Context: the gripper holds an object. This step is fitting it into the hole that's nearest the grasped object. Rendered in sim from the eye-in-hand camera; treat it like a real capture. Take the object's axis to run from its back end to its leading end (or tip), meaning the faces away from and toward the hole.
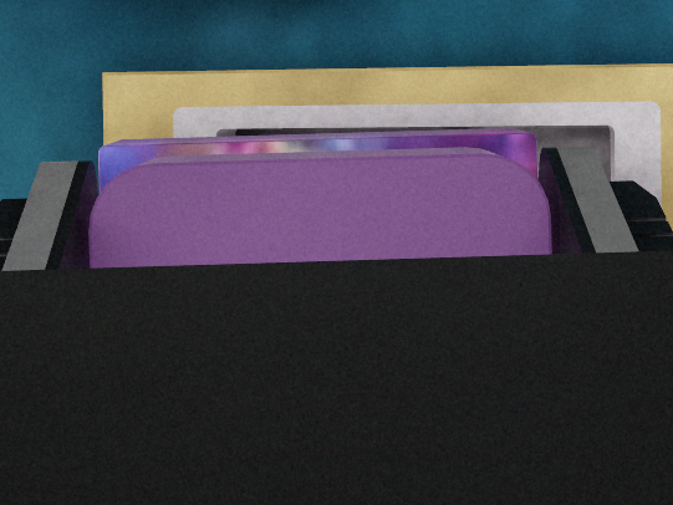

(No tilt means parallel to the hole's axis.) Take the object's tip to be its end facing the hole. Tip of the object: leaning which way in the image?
Left
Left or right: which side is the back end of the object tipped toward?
Right
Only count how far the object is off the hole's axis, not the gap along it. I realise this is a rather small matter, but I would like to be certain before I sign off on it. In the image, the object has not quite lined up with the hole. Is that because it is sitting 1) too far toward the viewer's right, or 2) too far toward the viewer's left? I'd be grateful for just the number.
2
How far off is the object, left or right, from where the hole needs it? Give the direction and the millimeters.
13.5 mm left
